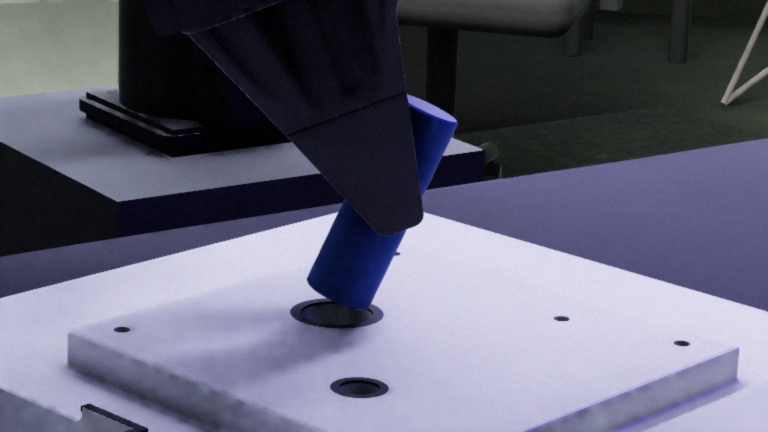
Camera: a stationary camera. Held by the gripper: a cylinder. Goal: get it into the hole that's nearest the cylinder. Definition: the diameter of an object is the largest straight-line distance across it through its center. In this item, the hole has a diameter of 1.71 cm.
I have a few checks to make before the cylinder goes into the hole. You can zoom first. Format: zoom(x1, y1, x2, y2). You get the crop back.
zoom(190, 130, 470, 410)
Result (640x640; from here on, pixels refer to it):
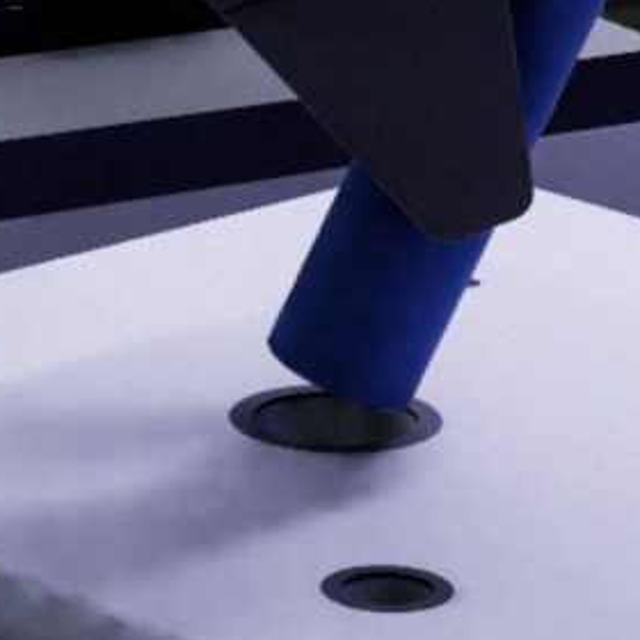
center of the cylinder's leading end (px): [336, 376]
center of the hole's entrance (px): [335, 417]
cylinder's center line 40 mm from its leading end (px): [503, 29]
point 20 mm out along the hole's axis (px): [342, 231]
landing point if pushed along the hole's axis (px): [334, 417]
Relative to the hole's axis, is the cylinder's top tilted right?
yes
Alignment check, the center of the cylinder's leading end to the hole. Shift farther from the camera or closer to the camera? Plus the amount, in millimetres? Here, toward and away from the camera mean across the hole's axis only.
0.0 mm
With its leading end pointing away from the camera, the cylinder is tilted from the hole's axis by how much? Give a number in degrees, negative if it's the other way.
-3
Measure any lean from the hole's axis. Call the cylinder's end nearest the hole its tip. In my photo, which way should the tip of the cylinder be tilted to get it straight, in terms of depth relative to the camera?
Away from the camera
